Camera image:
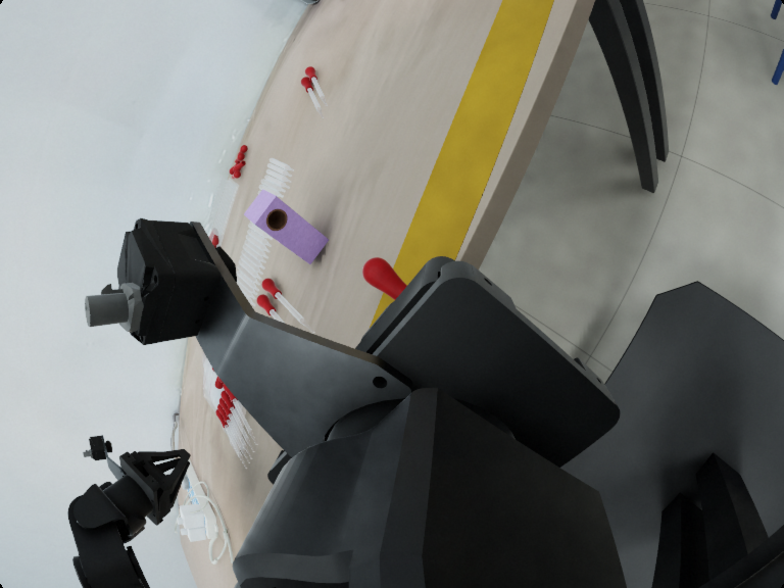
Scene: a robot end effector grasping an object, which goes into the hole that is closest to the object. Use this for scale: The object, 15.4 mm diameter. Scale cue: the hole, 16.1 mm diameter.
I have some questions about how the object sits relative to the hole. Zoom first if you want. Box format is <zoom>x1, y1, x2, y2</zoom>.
<zoom>210, 150, 410, 350</zoom>
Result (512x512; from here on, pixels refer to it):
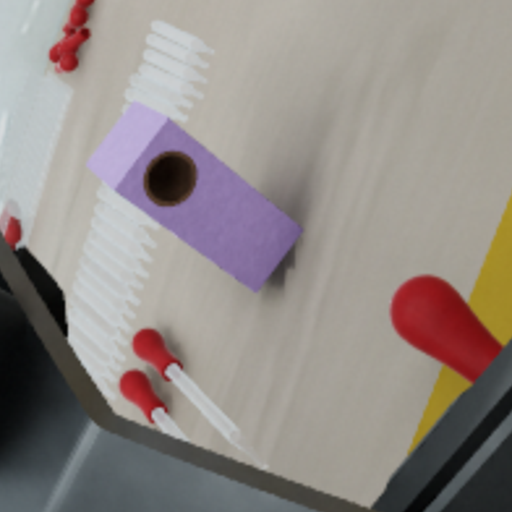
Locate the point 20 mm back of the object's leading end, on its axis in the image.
(469, 348)
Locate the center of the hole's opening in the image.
(170, 178)
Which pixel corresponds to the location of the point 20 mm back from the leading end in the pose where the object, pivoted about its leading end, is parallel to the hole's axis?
(455, 322)
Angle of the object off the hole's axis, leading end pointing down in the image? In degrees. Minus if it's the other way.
-31
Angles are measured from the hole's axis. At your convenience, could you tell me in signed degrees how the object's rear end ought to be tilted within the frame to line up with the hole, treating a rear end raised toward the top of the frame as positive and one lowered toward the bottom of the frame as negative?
+31°
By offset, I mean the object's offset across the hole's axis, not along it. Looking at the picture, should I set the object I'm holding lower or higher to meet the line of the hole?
lower
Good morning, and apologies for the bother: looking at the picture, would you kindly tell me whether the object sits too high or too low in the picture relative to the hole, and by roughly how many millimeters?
Too high, by 6.1 mm
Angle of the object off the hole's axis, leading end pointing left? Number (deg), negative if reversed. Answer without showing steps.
20
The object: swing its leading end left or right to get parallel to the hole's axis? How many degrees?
right, 20°
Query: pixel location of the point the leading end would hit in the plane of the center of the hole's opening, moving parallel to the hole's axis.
(185, 157)
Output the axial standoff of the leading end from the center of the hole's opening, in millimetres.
128.0 mm
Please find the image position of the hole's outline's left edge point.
(148, 184)
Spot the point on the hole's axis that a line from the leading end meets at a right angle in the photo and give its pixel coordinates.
(375, 321)
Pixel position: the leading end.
(398, 287)
